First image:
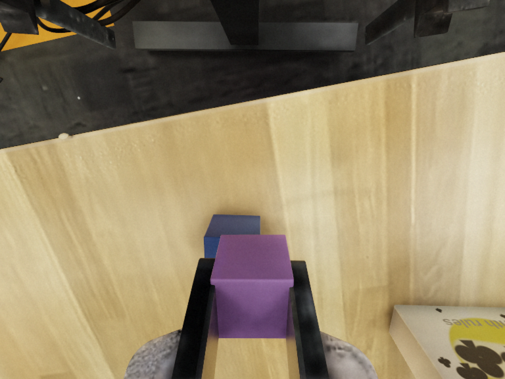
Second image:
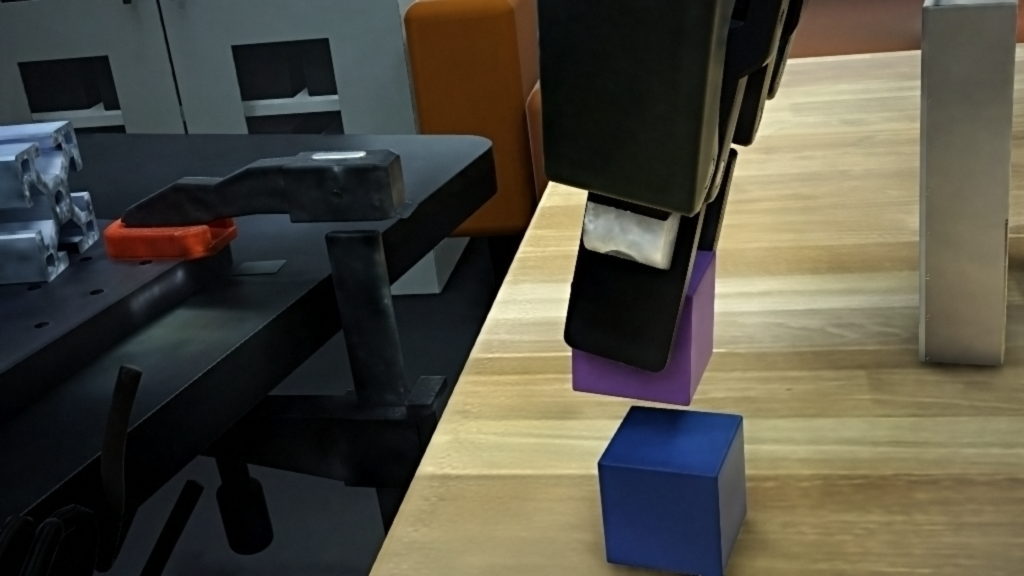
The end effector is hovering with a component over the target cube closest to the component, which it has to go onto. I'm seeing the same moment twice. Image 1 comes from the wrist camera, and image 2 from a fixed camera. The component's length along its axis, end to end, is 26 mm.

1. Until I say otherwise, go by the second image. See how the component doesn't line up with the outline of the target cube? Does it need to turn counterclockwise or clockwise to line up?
clockwise
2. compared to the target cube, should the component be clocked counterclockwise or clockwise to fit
clockwise
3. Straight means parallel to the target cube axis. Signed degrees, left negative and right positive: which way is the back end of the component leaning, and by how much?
+4°
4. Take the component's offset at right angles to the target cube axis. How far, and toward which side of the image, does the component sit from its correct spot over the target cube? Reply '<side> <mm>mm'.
left 4.9mm
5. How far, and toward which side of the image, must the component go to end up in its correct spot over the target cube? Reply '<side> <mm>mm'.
right 4.9mm
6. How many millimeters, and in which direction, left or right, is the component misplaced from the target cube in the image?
4.9 mm, left
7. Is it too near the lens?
No
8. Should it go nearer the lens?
Yes
